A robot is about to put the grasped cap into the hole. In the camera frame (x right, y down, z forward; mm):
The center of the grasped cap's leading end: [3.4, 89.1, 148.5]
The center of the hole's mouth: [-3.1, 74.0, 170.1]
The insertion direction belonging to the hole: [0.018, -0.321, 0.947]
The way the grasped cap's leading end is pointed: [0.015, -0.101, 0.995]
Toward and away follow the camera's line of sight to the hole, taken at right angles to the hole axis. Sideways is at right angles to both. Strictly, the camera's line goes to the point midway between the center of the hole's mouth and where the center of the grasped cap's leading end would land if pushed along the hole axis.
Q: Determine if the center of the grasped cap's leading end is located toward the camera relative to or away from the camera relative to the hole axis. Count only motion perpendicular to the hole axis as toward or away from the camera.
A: away
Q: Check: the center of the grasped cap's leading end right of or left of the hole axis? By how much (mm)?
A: right, 7.2 mm
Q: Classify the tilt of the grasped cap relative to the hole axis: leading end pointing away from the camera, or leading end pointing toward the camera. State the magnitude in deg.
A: away, 13 degrees
